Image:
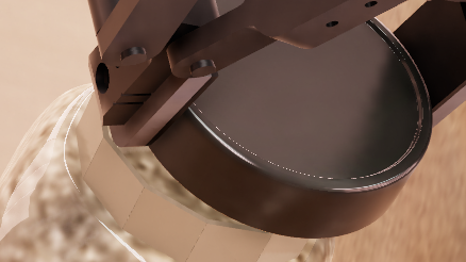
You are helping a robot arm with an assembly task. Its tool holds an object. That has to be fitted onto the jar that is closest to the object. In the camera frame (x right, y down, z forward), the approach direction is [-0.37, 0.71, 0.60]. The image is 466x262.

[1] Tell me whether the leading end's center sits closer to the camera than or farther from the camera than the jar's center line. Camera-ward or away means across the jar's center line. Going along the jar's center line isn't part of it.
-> Farther
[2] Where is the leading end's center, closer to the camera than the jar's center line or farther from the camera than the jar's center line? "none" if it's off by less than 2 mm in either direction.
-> Farther
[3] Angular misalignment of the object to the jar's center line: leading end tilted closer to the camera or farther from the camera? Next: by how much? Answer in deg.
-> Farther, 4°
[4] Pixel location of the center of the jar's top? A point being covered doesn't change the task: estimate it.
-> (219, 133)
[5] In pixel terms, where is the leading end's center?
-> (267, 122)
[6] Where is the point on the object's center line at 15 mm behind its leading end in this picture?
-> (293, 77)
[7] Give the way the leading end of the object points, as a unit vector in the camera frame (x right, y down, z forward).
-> [-0.36, 0.66, 0.65]
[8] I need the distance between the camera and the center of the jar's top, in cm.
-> 49.8 cm
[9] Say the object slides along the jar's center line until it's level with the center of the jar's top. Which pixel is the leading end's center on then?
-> (255, 143)
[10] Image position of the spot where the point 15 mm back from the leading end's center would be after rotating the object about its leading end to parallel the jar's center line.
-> (294, 74)
